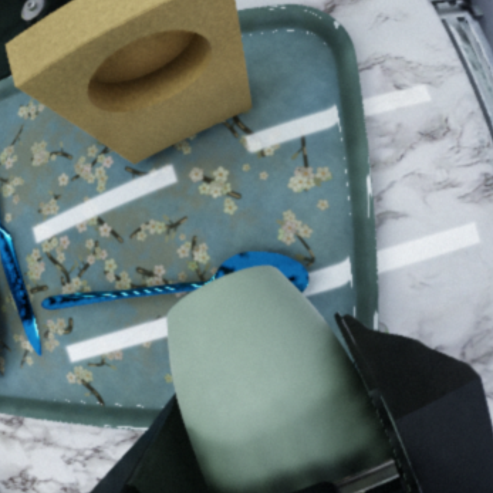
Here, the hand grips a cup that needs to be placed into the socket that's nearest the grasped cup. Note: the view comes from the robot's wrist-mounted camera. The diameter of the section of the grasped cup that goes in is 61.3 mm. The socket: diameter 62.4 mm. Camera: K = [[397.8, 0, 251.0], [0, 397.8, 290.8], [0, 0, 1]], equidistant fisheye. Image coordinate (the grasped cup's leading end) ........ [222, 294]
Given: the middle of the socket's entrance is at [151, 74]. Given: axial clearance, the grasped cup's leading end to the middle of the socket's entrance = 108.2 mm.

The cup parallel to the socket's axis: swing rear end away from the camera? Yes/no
Yes
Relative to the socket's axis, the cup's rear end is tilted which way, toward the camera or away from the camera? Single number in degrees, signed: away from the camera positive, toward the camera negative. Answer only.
-16
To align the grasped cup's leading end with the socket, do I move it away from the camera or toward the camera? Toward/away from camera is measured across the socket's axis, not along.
Away
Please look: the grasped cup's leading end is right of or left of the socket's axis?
Left
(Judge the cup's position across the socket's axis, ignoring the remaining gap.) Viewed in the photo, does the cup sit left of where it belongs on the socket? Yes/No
Yes
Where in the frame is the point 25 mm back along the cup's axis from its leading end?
[248, 350]
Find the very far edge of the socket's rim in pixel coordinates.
[161, 101]
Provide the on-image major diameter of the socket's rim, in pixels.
133 px
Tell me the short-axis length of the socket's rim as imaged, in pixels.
67 px
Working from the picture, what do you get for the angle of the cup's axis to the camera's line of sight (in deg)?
76°
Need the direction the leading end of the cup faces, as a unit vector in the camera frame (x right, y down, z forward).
[-0.42, -0.88, 0.23]
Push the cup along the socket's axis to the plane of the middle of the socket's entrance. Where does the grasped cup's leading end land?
[127, 76]
